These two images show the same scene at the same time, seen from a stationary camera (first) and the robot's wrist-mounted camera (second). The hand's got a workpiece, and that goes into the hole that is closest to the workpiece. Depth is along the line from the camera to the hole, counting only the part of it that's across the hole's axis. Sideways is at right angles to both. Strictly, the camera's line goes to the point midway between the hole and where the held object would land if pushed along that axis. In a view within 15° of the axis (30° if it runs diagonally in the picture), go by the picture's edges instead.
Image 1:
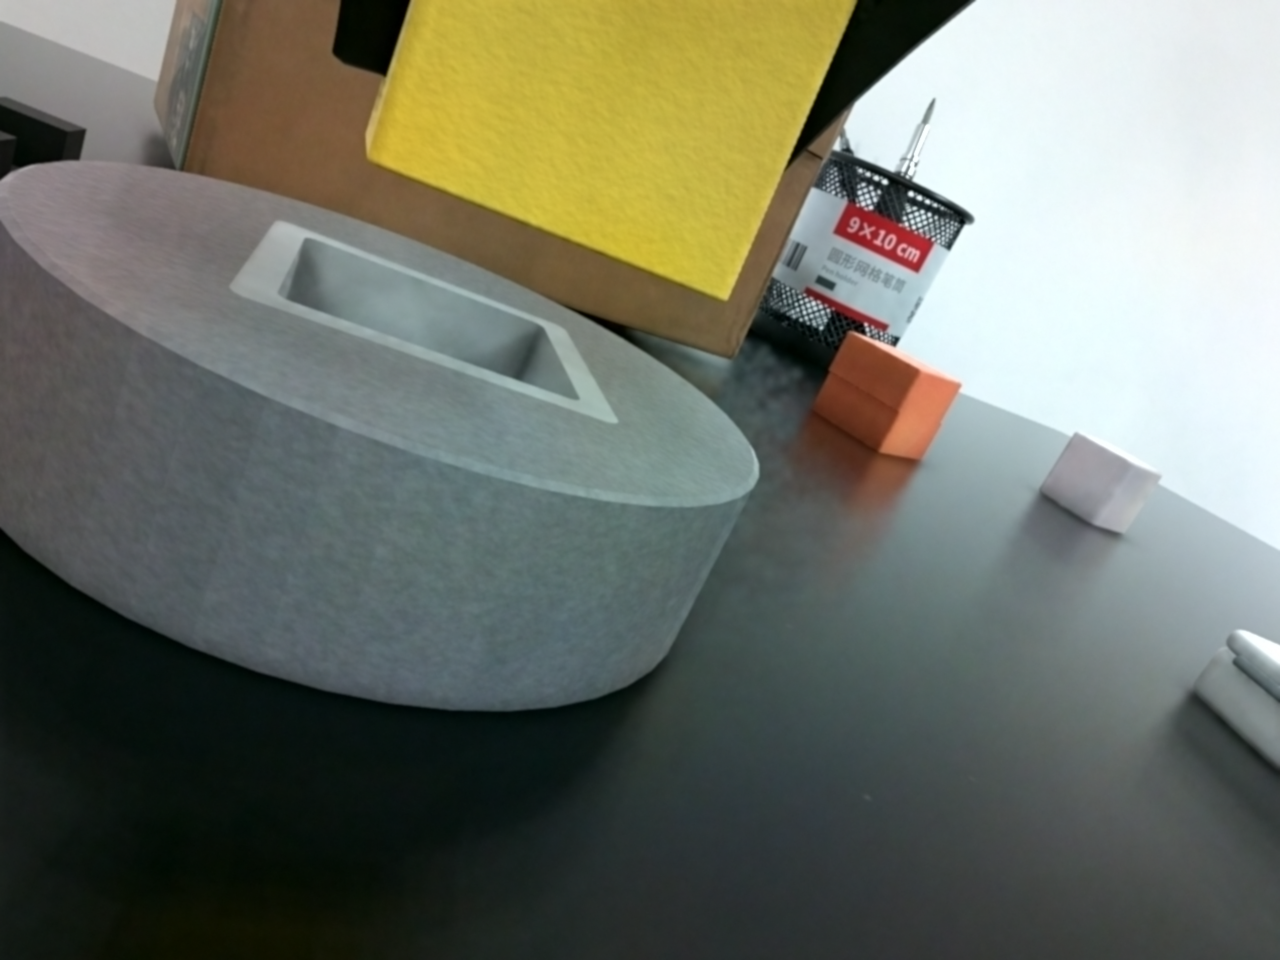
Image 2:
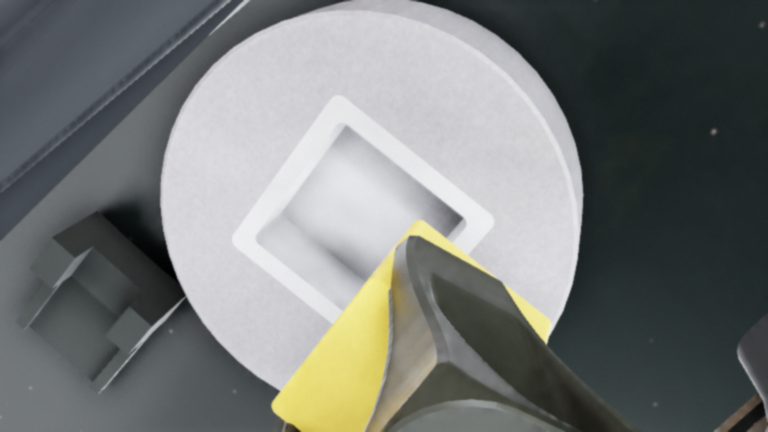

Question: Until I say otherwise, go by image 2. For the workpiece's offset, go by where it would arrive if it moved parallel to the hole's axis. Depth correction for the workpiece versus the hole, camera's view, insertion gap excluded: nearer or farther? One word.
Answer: nearer
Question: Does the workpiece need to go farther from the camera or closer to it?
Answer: Closer to the camera, by 1 mm.
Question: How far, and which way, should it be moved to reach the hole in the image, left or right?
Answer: 25 mm left
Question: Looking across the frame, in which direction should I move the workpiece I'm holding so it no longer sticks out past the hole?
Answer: To the left.
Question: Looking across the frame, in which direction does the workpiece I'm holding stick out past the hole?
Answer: To the right.
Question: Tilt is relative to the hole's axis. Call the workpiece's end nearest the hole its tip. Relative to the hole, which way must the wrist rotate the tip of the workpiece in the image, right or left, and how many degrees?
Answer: Left, 2.4 degrees
